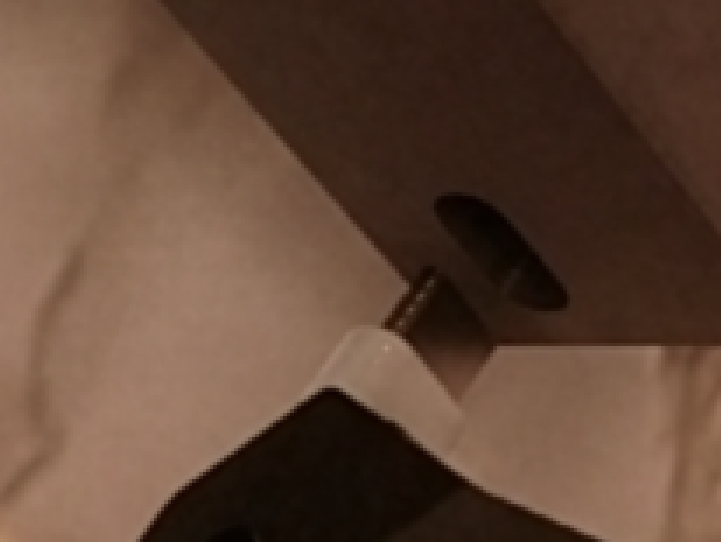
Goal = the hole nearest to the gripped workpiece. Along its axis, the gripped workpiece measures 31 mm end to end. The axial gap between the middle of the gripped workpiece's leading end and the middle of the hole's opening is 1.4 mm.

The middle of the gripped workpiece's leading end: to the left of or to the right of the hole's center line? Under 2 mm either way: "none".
none
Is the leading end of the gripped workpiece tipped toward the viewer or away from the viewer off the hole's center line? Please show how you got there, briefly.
Leading end at [460, 307]
10 mm back along its center line: [389, 410]
If it were straight, that would be at [386, 416]
The difference has a component of 5.8 px toward the viewer
At about 5.54 px/mm, that's 5.8 / 5.54 = 1.0 mm
Its rear end leans asin(1.0 / 10) = 6° that way, so its leading end points away from the viewer
Final answer: Away
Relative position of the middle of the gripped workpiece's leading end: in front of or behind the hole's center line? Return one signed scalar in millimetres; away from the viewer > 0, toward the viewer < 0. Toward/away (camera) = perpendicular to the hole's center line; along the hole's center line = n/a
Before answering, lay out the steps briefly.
Leading end at [460, 307], hole at [501, 253]
Gap along the axis ≈ 1.4 mm
Pushed straight in, it lands at [470, 292]
Its miss has a component of 49.0 px away from the viewer
Scale that way ≈ 6.44 px/mm
Offset = 49.0 / 6.44 = 7.6 mm
Final answer: 7.6
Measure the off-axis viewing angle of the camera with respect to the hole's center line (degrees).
63
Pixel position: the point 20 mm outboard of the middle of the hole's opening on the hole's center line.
[344, 487]
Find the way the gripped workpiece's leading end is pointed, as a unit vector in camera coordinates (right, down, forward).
[0.50, -0.62, 0.61]
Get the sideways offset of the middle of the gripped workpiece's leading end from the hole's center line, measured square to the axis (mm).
7.6
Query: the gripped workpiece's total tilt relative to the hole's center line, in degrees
6
